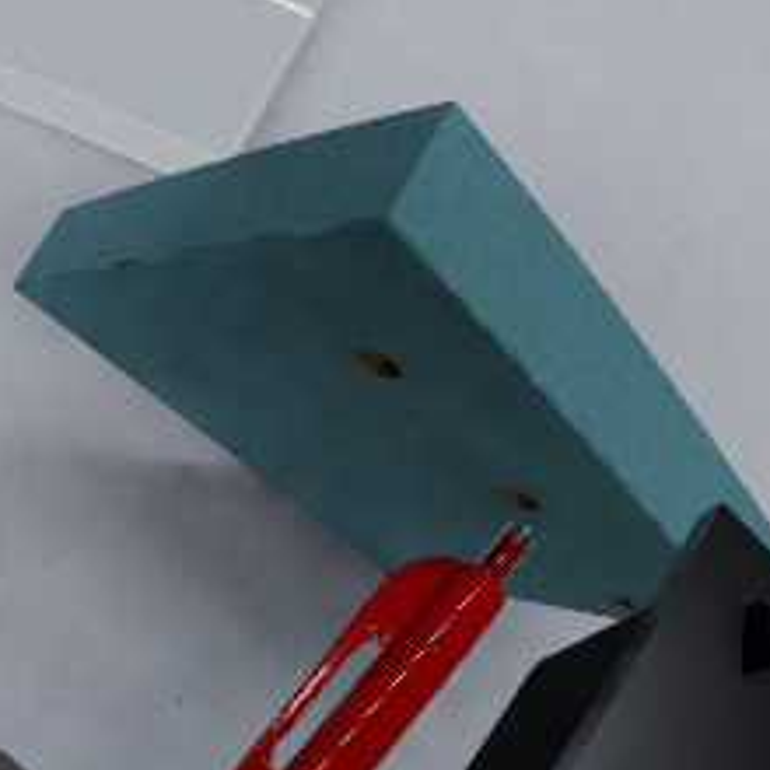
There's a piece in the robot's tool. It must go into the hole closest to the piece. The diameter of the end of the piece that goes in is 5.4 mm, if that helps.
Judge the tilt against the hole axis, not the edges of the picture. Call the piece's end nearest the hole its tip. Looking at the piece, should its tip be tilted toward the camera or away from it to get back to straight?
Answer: toward
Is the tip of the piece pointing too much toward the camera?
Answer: No
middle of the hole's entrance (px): (519, 499)
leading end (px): (525, 528)
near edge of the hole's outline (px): (521, 493)
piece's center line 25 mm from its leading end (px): (433, 643)
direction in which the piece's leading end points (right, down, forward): [0.62, -0.73, 0.30]
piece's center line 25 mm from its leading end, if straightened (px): (463, 666)
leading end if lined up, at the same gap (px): (508, 523)
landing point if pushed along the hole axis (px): (536, 504)
